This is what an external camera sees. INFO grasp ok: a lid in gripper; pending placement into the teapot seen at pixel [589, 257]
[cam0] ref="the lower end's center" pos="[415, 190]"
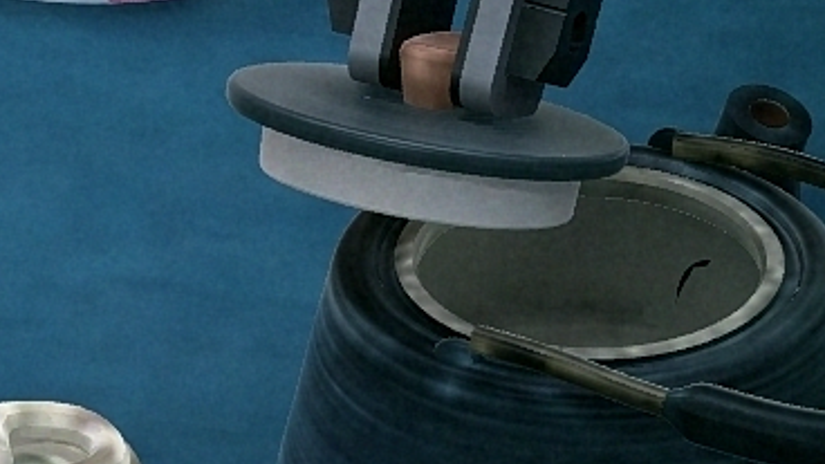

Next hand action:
Swing the lid's top 9 degrees left and 19 degrees towards the camera, pivoting on its lower end. Move the lid 27 mm right and 4 mm away from the camera. Then guide it straight in.
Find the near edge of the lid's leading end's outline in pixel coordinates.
[421, 221]
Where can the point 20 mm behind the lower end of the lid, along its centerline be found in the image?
[437, 61]
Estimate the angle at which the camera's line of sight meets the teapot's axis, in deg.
60 degrees
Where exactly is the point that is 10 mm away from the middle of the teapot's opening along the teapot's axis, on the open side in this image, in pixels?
[590, 200]
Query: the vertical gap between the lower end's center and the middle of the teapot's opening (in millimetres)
14 mm
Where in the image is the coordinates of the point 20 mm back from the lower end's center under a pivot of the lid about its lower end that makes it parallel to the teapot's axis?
[416, 74]
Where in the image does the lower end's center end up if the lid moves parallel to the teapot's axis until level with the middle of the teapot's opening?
[414, 267]
